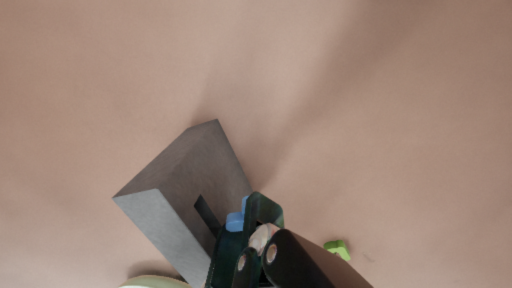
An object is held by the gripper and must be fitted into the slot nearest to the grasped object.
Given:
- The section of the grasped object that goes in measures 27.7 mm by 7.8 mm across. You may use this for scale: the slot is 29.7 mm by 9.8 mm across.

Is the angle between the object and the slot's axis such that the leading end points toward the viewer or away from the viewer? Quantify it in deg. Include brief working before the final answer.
If it were straight, the object would be seen about 60° from end-on
It's seen about 76° from end-on
Its rear end leans 76 - 60 = 16° away from the viewer, so its leading end points toward the viewer
Final answer: 16 deg toward
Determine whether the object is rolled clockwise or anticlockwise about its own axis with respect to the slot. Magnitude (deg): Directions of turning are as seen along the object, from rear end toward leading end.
1 deg clockwise
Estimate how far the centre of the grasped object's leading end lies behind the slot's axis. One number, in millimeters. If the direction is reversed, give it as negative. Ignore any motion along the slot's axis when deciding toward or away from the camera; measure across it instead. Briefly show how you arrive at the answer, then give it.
Leading end at (226, 223), slot at (208, 217)
Gap along the axis ≈ 9.0 mm
Pushed straight in, it lands at (213, 224)
Its miss has a component of 4.7 px away from the viewer
Scale that way ≈ 0.94 px/mm
Offset = 4.7 / 0.94 = 5.0 mm
Final answer: 5.0
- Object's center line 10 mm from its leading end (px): (242, 220)
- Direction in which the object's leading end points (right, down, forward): [-0.98, 0.17, 0.06]
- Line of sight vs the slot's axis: 55 deg
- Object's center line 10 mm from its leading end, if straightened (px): (241, 221)
